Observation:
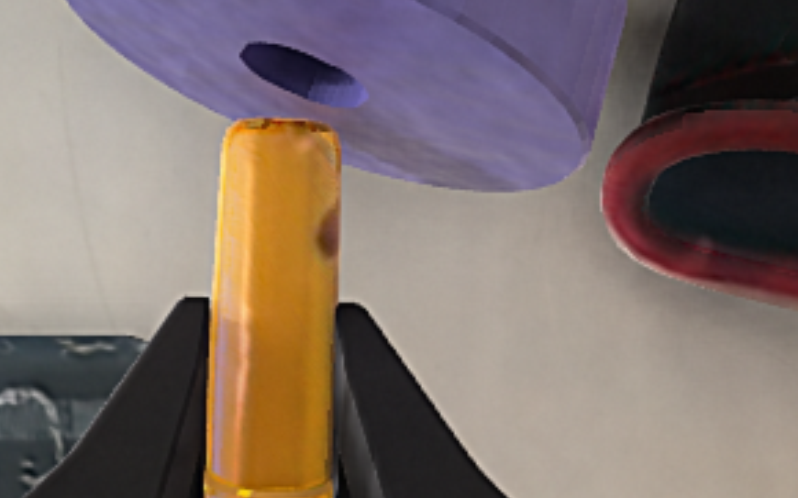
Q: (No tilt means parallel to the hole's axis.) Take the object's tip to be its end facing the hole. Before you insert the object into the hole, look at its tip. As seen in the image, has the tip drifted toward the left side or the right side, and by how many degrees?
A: The left side, 19 degrees

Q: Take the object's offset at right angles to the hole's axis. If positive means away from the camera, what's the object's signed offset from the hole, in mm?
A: +8.5 mm

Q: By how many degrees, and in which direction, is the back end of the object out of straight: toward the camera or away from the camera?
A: 14°, away from the camera

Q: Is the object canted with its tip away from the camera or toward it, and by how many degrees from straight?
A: Tip toward the camera, 14°
